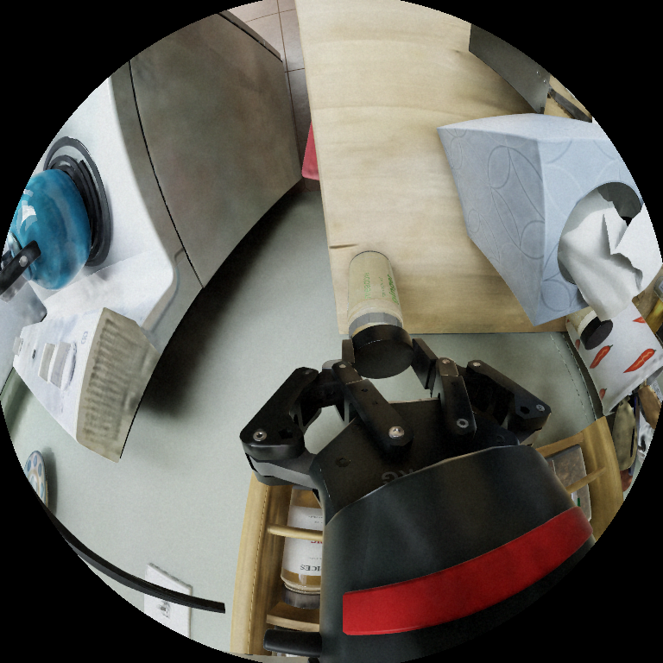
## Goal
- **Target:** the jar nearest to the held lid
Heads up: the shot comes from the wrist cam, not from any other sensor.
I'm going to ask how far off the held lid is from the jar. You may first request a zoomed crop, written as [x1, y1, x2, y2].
[320, 300, 440, 420]
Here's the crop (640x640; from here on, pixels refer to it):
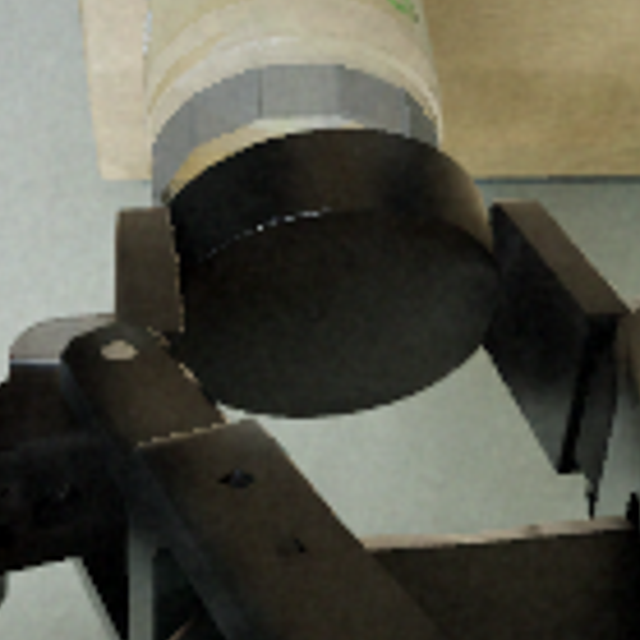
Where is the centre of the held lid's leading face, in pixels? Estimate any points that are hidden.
x=319, y=247
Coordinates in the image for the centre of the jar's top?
x=299, y=212
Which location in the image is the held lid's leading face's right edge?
x=485, y=226
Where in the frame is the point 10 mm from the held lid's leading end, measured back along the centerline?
x=328, y=303
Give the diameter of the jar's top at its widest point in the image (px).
293
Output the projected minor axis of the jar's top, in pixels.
189
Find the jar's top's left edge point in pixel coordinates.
x=151, y=222
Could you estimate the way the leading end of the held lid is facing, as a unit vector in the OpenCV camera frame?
[0.01, -0.72, 0.69]
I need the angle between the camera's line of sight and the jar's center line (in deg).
50
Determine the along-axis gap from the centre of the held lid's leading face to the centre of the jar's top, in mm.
4.2
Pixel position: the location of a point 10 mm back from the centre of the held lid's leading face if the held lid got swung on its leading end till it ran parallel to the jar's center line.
x=323, y=304
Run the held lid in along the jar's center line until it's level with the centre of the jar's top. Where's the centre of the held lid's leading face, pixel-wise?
x=318, y=225
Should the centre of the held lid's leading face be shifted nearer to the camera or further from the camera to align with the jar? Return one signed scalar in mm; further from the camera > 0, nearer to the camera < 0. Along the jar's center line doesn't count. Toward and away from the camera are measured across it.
-3.2
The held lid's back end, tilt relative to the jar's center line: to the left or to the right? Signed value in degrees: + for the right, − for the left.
4
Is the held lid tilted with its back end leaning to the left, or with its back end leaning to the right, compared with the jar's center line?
Right
